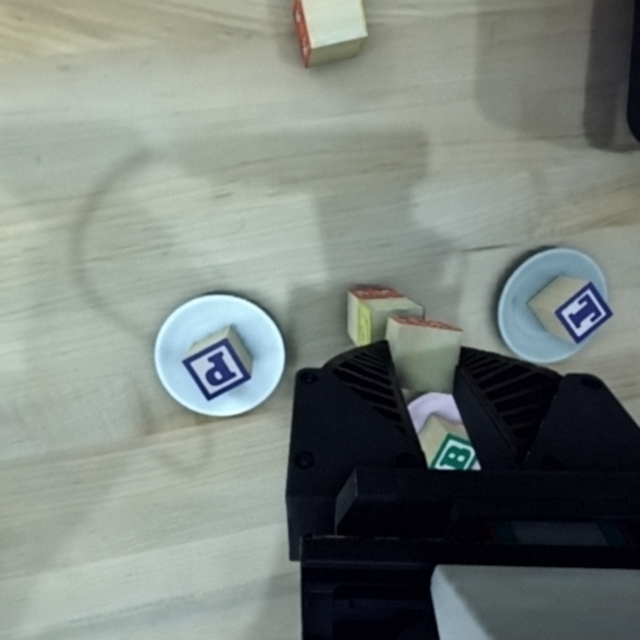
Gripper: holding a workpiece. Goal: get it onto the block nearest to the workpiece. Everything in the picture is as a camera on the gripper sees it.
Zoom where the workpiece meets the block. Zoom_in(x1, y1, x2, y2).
zoom_in(340, 270, 480, 410)
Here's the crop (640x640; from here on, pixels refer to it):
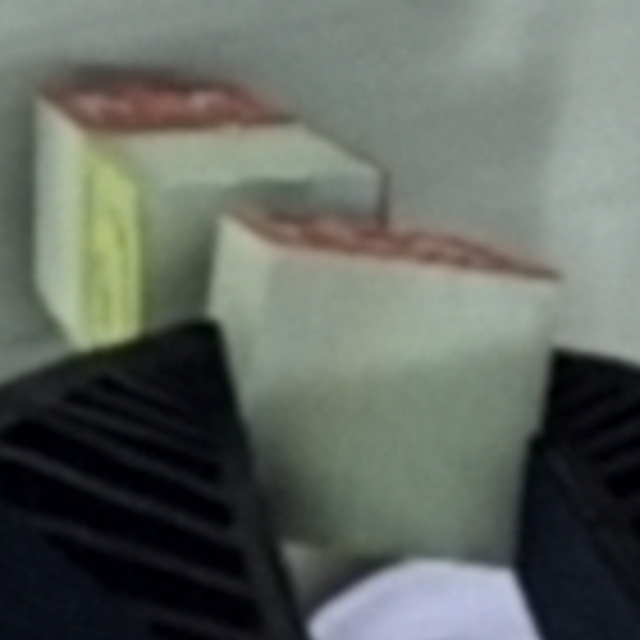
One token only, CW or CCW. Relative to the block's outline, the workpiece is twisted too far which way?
CW
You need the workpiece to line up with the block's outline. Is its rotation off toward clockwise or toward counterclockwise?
It's off toward clockwise.
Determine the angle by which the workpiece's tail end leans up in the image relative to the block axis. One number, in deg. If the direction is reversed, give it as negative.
7
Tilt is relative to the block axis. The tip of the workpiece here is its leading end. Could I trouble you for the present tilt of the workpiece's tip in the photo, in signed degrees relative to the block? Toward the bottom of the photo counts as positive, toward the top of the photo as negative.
+7°
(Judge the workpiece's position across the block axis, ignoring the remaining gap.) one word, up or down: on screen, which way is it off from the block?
down
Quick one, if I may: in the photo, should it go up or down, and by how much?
Up, 4.5 mm
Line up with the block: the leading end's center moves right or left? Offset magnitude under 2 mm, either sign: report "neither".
left
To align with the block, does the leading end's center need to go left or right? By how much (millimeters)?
5.7 mm left
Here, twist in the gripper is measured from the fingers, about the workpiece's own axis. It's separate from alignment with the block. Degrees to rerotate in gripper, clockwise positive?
-6°
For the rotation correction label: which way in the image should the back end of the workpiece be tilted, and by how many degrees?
Right, 7°
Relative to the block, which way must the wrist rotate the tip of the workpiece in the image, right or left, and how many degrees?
Left, 7 degrees
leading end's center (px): [329, 353]
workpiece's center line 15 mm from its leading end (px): [360, 379]
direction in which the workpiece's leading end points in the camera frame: [0.01, -0.11, 0.99]
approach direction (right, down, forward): [-0.13, -0.24, 0.96]
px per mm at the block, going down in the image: 8.3
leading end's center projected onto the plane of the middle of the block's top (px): [308, 334]
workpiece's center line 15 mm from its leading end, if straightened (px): [378, 396]
